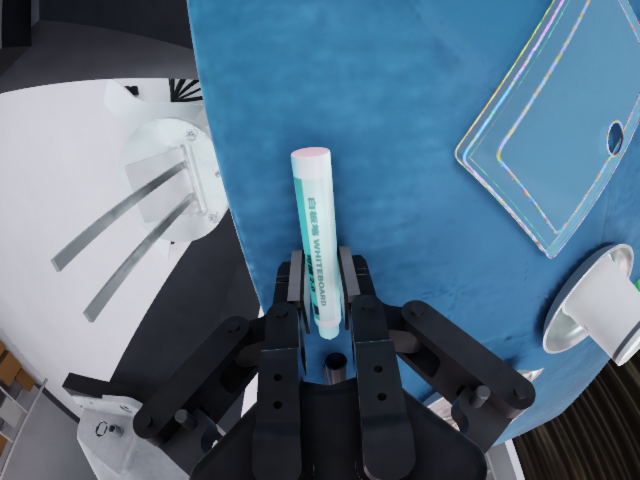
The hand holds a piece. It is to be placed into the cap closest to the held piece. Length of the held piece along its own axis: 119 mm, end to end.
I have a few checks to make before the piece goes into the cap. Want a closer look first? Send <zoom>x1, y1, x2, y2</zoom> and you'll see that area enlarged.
<zoom>280, 290, 410, 420</zoom>
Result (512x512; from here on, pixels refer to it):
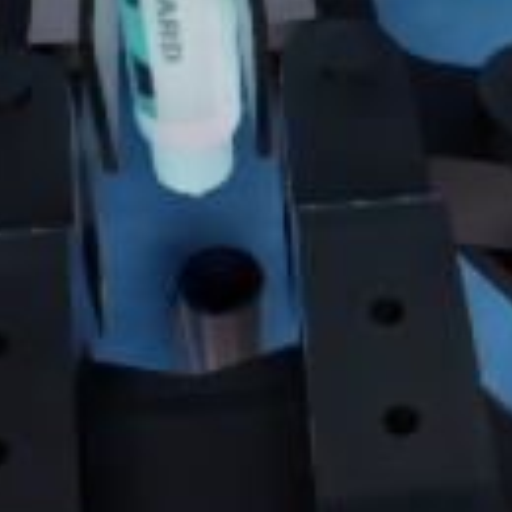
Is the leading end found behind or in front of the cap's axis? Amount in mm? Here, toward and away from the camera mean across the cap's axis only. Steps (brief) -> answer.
Leading end at [196, 191], cap at [220, 279]
Gap along the axis ≈ 29.4 mm
Pushed straight in, it lands at [208, 290]
Its miss has a component of 10.2 px toward the viewer
Scale that way ≈ 4.31 px/mm
Offset = 10.2 / 4.31 = 2.4 mm
So: in front, 2.4 mm
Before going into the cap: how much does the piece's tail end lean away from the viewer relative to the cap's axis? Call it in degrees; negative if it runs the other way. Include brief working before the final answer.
Leading end at [196, 191]
30 mm back along its center line: [183, 69]
If it were straight, that would be at [182, 60]
The difference has a component of 8.3 px toward the viewer
At about 4.66 px/mm, that's 8.3 / 4.66 = 1.8 mm
Its tail end leans asin(1.8 / 30) = 3° that way, so its leading end points away from the viewer
So: -3
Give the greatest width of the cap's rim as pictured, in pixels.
75 px
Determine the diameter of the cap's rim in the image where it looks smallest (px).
59 px
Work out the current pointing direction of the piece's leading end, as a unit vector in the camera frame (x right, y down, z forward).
[0.09, 0.83, 0.54]
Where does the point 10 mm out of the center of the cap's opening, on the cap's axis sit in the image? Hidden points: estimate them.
[217, 247]
